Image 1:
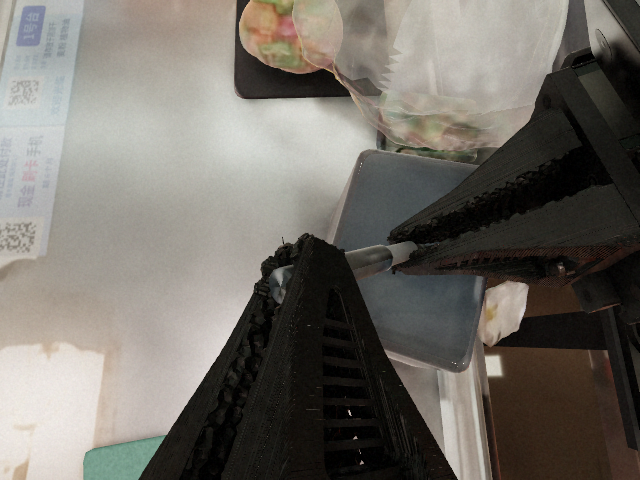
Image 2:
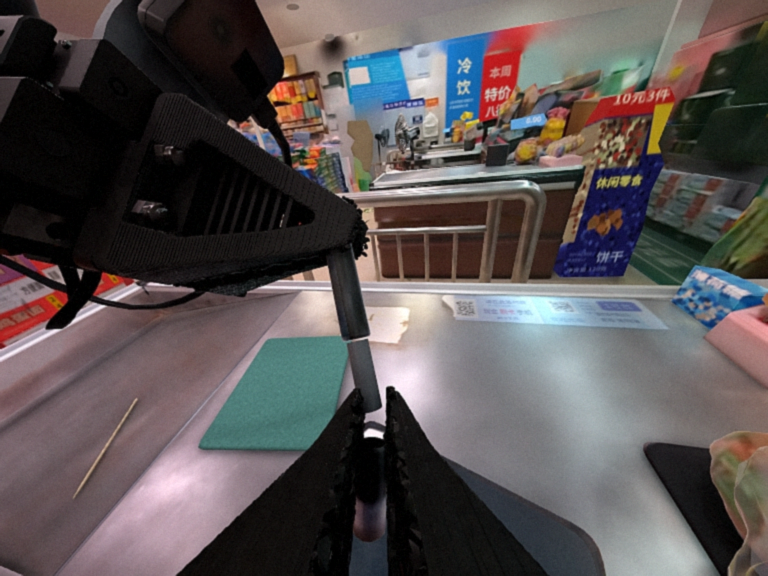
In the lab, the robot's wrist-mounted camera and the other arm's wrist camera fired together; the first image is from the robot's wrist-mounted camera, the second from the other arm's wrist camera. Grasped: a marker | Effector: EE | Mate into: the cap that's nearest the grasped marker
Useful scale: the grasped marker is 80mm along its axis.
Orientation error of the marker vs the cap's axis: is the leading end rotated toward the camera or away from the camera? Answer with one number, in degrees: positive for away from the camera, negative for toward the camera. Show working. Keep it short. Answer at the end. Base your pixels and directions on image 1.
Leading end at (409, 250)
50 mm back along its center line: (343, 269)
If it were straight, that would be at (333, 232)
The difference has a component of 14.8 px toward the camera
At about 2.24 px/mm, that's 14.8 / 2.24 = 6.6 mm
Its back end leans asin(6.6 / 50) = 8° that way, so its leading end points away from the camera
=> 8
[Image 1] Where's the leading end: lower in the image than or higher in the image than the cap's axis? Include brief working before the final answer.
Leading end at (409, 250), cap at (415, 254)
Gap along the axis ≈ 11.8 mm
Pushed straight in, it lands at (422, 253)
Its miss has a component of 2.7 px up in the image
Scale that way ≈ 2.19 px/mm
Offset = 2.7 / 2.19 = 1.2 mm
=> higher
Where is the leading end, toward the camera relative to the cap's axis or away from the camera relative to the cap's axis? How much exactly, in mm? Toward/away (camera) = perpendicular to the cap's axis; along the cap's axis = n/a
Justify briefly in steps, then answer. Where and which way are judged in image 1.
Image 1: leading end at (409, 250), cap at (415, 254)
Image 2: leading end at (371, 409), cap at (372, 442)
Let g be the gap along the axis, d the offset away from image 1's camera, and s the offset downward in image 1
s ≈ -1.2 mm
In image 1 it looks 3.0 mm out along the axis: 0.5 g + 0.86 d + 0.01 s = 3.0
In image 2 it looks 9.7 mm out along the axis: 0.93 g + 0.3 d + 0.21 s = 9.7
Solving: g = 11.8 mm, d = -3.3 mm
=> 3.3 mm toward
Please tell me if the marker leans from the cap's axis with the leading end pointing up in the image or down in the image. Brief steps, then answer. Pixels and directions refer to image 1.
Leading end at (409, 250)
50 mm back along its center line: (343, 269)
If it were straight, that would be at (333, 232)
The difference has a component of 32.8 px down in the image
At about 2.97 px/mm, that's 32.8 / 2.97 = 11.0 mm
Its back end leans asin(11.0 / 50) = 13° that way, so its leading end points up in the image
=> up
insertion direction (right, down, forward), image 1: [0.69, 0.14, 0.72]
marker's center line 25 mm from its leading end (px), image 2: (356, 336)
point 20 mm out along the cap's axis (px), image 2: (374, 381)
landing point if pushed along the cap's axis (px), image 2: (369, 447)
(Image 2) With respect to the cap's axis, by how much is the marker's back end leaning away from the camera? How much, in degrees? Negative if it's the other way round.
1
